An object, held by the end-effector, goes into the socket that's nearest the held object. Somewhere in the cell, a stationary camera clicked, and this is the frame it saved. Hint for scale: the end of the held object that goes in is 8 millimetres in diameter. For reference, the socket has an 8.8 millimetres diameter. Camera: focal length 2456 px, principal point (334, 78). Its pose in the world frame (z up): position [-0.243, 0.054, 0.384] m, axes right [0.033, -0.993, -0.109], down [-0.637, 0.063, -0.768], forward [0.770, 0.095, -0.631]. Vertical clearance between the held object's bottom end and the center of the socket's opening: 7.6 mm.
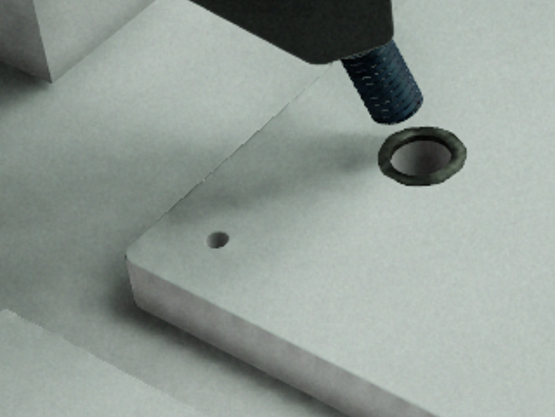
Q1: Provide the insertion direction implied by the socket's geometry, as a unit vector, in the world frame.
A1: [0.00, 0.00, -1.00]

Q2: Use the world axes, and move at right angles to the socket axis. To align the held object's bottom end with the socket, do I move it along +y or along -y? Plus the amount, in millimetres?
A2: 3 mm -y

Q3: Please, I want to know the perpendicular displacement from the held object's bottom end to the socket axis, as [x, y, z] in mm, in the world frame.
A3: [-1.9, -2.6, 0.0]

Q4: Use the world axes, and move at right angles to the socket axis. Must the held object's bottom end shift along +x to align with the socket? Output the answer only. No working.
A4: no

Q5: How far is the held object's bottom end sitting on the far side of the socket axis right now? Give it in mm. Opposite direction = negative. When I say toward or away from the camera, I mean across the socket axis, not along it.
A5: 2

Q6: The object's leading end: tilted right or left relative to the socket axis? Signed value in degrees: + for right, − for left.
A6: 17

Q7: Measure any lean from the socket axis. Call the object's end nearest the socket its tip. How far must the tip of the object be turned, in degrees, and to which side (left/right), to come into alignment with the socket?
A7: 17 degrees, left

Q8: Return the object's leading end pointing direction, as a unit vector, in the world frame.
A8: [-0.01, -0.30, -0.95]

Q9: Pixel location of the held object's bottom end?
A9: (397, 107)

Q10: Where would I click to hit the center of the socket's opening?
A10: (420, 155)

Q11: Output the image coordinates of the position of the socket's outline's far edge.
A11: (418, 135)

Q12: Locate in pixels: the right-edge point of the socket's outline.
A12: (451, 151)

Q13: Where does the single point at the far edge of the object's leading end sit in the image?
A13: (396, 90)

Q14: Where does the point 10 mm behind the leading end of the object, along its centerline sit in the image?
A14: (370, 56)

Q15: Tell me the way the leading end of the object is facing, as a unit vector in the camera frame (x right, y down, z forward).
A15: [0.40, 0.72, 0.56]

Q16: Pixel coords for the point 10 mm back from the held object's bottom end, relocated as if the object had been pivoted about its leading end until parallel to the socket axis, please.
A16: (391, 53)

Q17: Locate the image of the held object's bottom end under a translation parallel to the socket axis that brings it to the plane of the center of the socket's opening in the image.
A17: (402, 147)

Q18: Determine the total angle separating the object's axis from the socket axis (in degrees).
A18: 18
